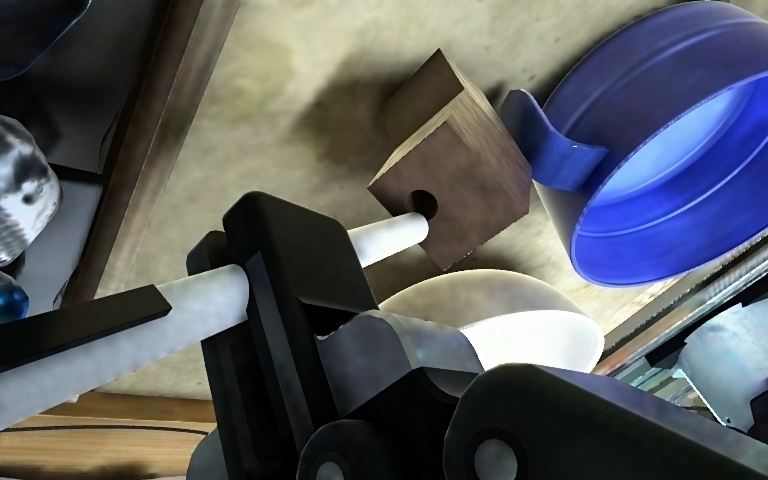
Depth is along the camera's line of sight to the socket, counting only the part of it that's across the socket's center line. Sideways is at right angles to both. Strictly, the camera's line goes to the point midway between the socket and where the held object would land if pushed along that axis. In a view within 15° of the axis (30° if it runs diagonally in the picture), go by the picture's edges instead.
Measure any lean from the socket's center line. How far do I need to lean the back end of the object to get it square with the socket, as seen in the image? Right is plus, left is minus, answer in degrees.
14°
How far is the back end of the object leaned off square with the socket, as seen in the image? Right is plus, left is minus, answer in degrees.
-14°
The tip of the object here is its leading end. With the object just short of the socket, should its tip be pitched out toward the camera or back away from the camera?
Out toward the camera
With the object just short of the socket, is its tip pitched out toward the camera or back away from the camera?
Back away from the camera
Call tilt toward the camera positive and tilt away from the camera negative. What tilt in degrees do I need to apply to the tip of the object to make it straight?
+13°
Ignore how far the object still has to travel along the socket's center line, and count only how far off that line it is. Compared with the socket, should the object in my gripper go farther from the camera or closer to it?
It should go closer to the camera.
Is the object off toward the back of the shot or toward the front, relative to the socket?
Toward the back
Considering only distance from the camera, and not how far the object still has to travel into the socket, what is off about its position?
It is too far from the camera
